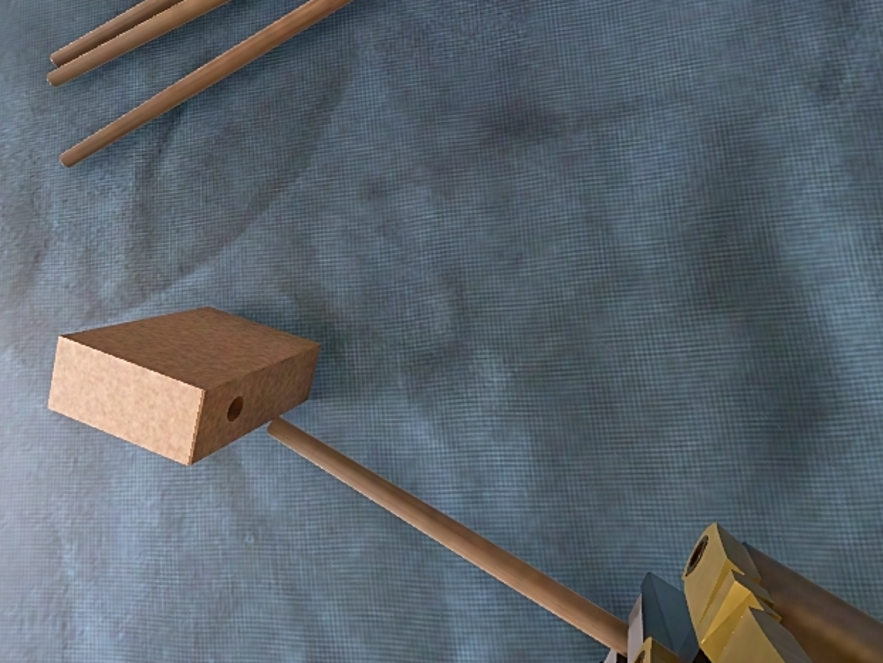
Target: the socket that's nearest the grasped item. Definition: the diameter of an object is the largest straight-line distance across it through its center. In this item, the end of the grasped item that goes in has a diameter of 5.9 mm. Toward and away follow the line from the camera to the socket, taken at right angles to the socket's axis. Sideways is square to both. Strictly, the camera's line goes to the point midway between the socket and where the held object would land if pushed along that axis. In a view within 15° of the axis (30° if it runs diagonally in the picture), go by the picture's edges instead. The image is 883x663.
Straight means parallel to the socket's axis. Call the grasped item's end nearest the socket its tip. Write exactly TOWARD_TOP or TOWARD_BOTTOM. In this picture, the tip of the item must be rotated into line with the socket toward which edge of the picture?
TOWARD_BOTTOM
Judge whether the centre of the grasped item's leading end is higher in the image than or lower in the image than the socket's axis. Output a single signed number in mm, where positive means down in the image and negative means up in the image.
0.3
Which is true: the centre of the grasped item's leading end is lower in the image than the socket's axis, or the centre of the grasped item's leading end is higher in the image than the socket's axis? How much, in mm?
lower, 0.3 mm
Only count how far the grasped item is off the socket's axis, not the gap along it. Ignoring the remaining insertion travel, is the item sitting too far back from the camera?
Yes.
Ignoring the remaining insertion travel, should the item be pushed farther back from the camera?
No.
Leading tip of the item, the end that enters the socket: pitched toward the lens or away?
Toward the lens
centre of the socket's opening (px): (235, 408)
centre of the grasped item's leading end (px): (271, 424)
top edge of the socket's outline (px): (241, 396)
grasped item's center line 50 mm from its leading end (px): (440, 527)
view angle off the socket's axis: 63°
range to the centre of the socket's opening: 17.0 cm
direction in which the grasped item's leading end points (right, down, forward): [-0.87, -0.48, 0.15]
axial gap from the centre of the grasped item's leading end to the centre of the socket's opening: 6.7 mm
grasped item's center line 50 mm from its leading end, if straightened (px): (453, 493)
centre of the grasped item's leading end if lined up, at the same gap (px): (258, 417)
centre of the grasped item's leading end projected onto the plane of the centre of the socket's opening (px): (249, 415)
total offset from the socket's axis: 8.7 mm
